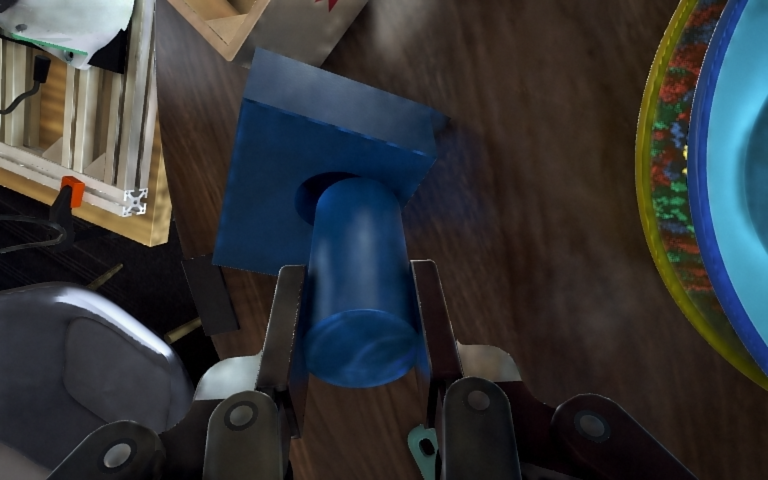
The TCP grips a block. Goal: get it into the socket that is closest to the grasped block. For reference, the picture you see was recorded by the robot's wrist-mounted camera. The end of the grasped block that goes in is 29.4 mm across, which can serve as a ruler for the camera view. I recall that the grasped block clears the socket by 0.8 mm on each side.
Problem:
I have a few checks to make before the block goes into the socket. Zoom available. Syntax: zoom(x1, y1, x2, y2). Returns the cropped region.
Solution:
zoom(170, 70, 570, 470)
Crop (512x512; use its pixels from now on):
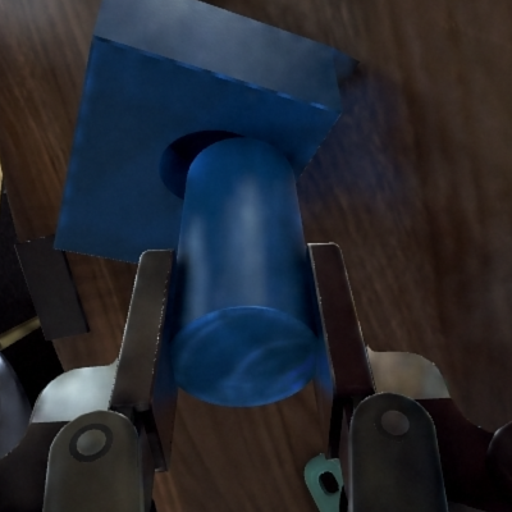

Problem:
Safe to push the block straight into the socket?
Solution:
No. Swing the block's back end 14.1° to the far side, pivoting on its leading end. Shift the block 7.0 mm left. Then slide it straight in.

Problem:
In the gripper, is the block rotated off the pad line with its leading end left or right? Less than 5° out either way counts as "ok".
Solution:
ok

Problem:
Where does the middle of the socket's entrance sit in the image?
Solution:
(215, 171)

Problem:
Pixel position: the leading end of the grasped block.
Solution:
(240, 184)

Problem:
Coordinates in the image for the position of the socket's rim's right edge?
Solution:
(271, 172)

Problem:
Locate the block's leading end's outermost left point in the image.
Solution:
(186, 183)

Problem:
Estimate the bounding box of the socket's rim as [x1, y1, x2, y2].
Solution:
[158, 130, 271, 207]

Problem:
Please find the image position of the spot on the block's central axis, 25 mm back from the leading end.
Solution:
(242, 242)

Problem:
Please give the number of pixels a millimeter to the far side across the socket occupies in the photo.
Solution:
2.5

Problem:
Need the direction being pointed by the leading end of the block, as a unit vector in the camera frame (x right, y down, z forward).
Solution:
[-0.06, -0.61, 0.79]

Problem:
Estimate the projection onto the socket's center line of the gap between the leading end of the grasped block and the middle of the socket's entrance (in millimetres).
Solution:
4.1 mm

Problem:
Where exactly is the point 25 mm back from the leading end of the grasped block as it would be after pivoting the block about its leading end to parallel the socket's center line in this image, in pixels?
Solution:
(241, 259)

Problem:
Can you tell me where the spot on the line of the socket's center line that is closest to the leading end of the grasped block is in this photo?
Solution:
(215, 183)

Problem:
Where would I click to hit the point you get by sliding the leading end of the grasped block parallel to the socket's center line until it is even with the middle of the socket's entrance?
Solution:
(240, 173)
